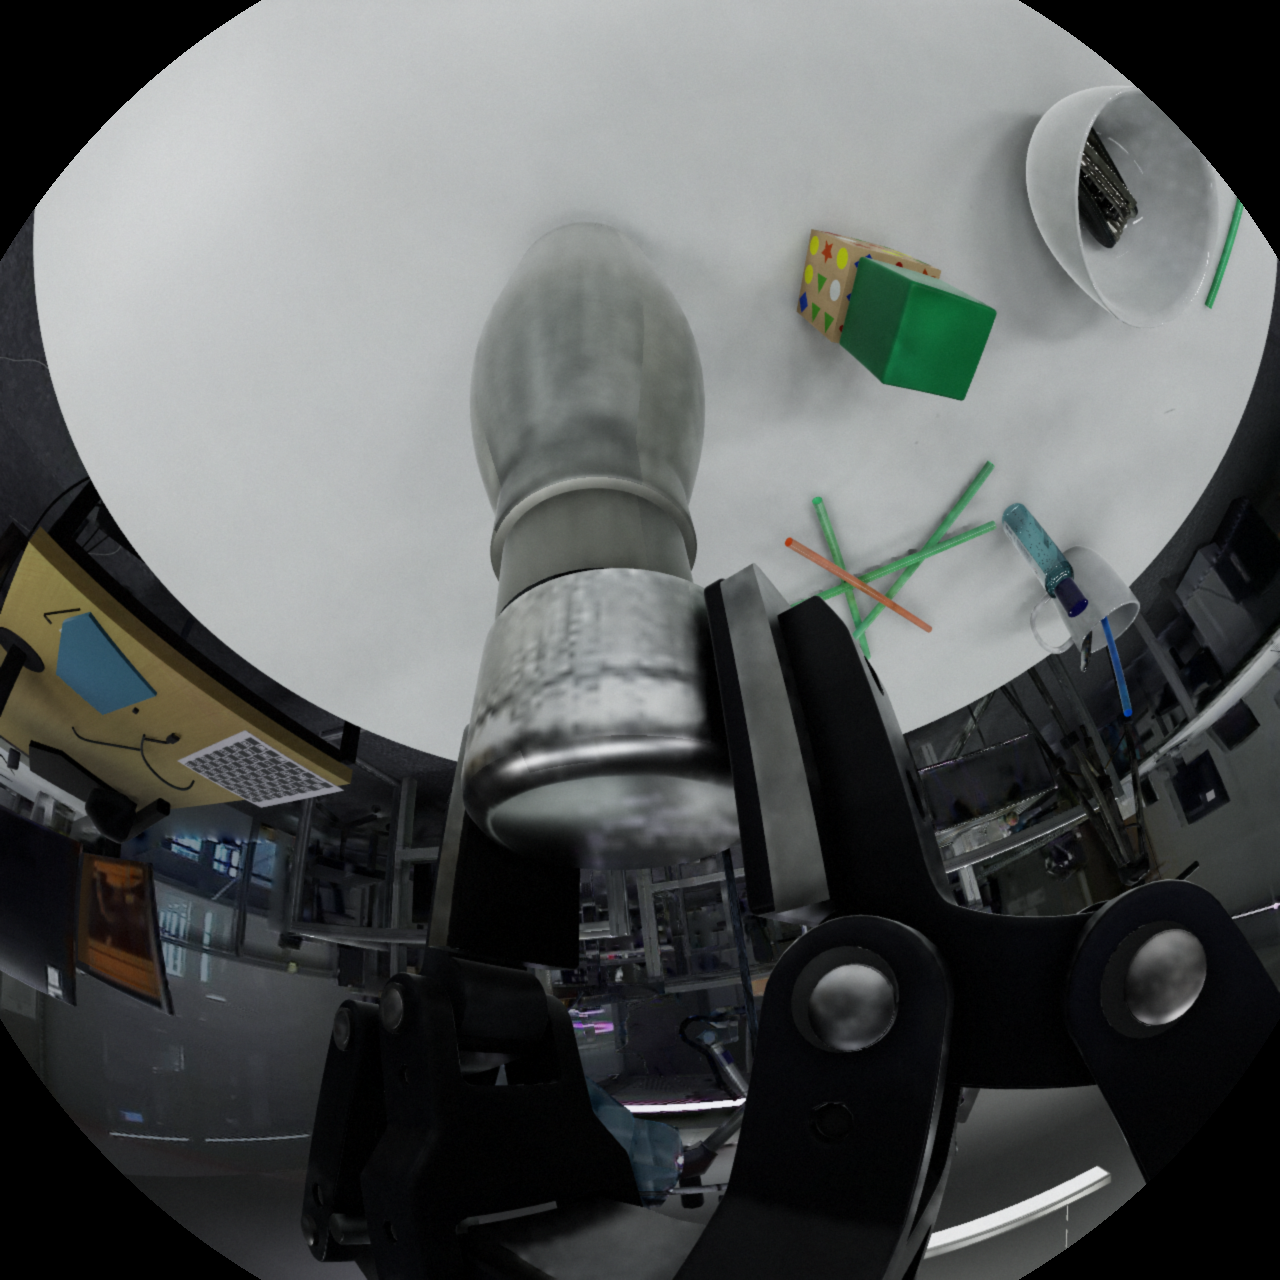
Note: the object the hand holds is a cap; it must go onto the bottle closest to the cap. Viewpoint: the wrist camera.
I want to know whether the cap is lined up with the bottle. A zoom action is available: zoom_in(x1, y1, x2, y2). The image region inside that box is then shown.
zoom_in(490, 520, 900, 930)
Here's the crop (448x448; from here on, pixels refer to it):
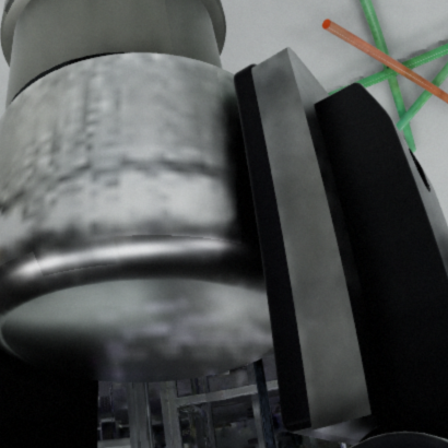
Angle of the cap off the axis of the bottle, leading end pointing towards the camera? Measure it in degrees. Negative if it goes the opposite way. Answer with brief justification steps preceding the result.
If it were straight, the cap would be seen about 55° from end-on
It's seen about 50° from end-on
Its rear end leans 55 - 50 = 5° closer to the camera, so its leading end points farther from the camera
So: -5
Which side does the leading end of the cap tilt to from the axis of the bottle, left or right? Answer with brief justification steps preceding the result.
Leading end at (139, 157)
20 mm back along its center line: (142, 291)
If it were straight, that would be at (151, 296)
The difference has a component of 9.2 px left
At about 8.64 px/mm, that's 9.2 / 8.64 = 1.1 mm
Its rear end leans asin(1.1 / 20) = 3° that way, so its leading end points right
So: right
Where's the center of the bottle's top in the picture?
(118, 135)
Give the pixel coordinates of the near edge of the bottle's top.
(111, 51)
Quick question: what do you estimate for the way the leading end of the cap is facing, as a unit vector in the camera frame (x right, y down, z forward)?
[-0.04, -0.74, 0.67]
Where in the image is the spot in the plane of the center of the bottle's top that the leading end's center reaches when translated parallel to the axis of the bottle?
(137, 135)
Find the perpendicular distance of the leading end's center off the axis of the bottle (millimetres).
2.6
